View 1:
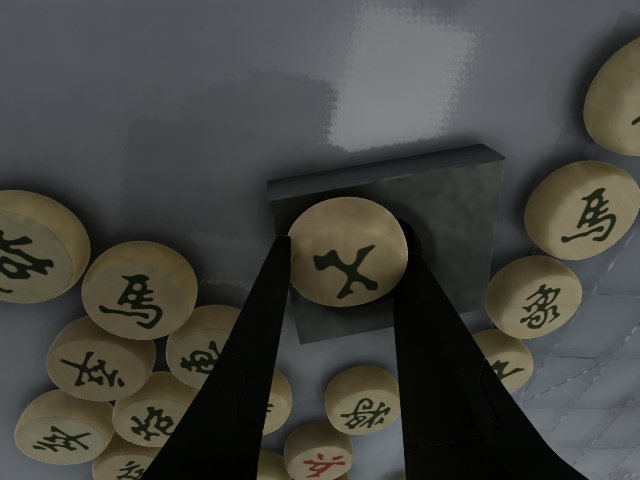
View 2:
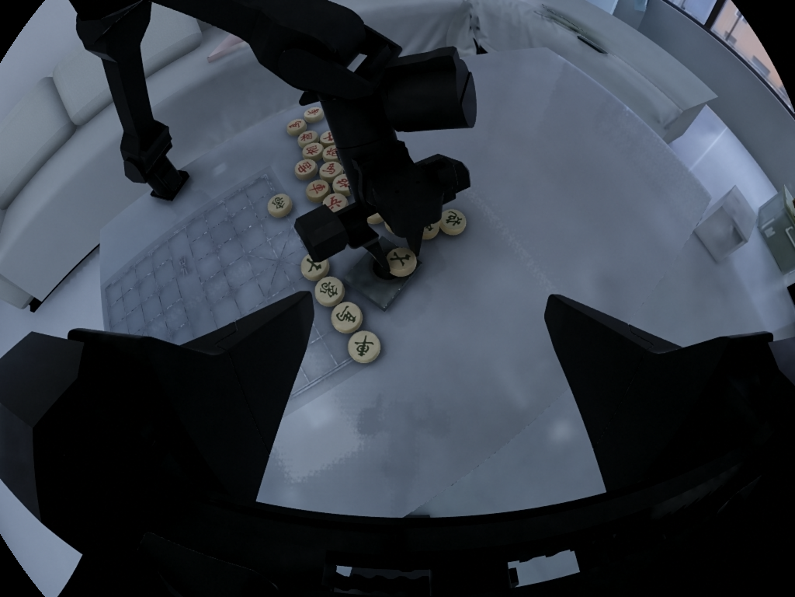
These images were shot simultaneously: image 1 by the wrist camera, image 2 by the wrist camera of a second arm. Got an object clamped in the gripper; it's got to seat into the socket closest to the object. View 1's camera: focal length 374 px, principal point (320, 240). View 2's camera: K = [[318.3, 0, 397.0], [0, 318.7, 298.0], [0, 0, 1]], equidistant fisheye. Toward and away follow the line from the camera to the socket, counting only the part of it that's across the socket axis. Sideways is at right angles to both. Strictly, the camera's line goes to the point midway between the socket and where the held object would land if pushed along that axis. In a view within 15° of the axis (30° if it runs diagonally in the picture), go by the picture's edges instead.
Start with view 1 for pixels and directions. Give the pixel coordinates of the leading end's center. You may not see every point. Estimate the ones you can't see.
(342, 240)

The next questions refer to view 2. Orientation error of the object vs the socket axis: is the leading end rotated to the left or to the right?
Right

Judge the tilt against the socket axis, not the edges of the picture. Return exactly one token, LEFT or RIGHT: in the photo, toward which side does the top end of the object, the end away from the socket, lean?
LEFT

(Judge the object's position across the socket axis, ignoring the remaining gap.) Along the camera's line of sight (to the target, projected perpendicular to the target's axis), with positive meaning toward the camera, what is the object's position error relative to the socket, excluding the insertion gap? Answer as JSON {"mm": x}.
{"mm": 2.5}

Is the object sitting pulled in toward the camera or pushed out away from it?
Pulled in toward the camera, 2.5 mm.

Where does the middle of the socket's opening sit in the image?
(388, 265)

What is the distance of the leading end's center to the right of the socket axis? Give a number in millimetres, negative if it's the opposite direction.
16.2

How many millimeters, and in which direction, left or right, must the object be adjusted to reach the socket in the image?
16.2 mm, left

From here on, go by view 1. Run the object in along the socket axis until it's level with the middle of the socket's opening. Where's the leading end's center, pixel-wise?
(340, 232)

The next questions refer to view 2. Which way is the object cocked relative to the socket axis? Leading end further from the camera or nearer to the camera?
Nearer

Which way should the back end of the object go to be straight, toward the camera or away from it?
Toward the camera, by 12°.

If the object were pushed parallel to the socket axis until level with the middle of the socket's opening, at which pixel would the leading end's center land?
(401, 266)

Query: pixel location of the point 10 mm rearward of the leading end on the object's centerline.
(400, 260)

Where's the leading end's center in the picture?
(401, 265)

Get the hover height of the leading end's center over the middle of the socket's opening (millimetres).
4.5

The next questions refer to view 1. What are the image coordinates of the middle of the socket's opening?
(367, 263)

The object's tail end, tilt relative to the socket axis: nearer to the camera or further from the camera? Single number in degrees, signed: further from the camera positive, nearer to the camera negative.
10

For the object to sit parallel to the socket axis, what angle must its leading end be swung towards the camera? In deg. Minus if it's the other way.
-10
